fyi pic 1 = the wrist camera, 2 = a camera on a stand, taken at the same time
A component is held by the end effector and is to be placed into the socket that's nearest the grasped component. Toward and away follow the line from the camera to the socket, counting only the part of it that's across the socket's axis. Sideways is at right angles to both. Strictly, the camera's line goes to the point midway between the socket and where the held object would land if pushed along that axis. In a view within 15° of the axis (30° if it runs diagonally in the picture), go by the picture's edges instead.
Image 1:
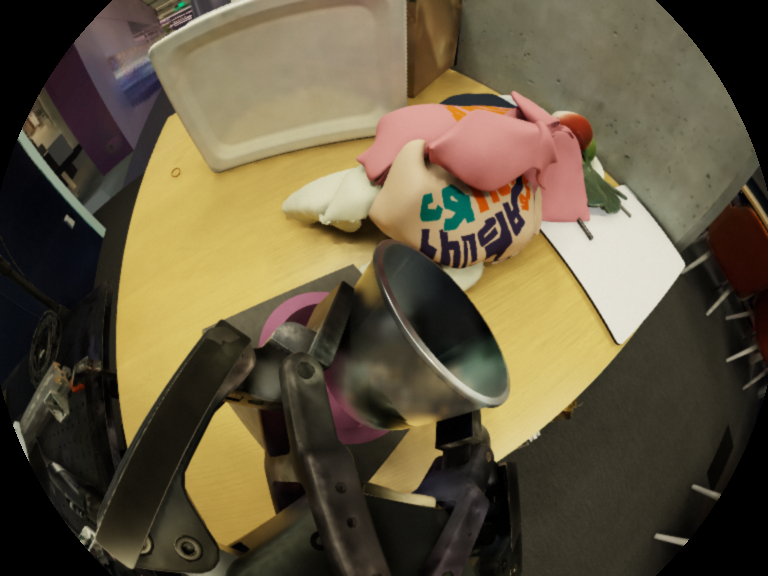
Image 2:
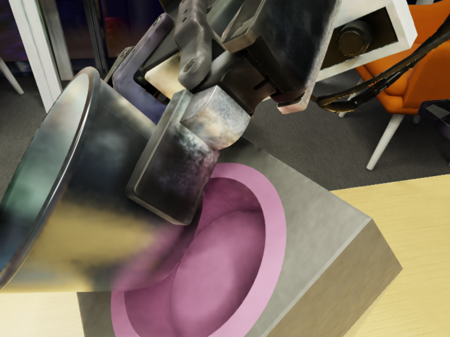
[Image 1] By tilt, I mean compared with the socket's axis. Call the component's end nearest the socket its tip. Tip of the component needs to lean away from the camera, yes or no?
Yes

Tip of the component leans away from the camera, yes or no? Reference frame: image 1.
No
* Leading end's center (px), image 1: [369, 376]
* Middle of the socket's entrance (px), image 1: [342, 360]
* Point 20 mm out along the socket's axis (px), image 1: [360, 343]
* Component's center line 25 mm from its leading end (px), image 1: [405, 350]
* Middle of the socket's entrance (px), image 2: [188, 251]
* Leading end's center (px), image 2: [162, 218]
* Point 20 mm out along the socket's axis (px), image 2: [154, 229]
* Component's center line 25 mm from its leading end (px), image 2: [108, 198]
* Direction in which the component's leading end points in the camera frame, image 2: [0.71, 0.39, 0.58]
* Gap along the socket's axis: 10 mm
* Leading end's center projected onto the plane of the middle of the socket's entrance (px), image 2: [177, 228]
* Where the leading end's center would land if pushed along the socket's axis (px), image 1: [359, 383]

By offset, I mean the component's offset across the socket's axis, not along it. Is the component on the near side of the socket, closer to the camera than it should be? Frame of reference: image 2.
No

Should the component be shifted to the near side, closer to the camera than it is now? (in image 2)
Yes

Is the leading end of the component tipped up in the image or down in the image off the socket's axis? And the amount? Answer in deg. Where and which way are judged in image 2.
11.9° up

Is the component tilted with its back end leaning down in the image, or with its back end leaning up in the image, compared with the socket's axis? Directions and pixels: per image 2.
Down
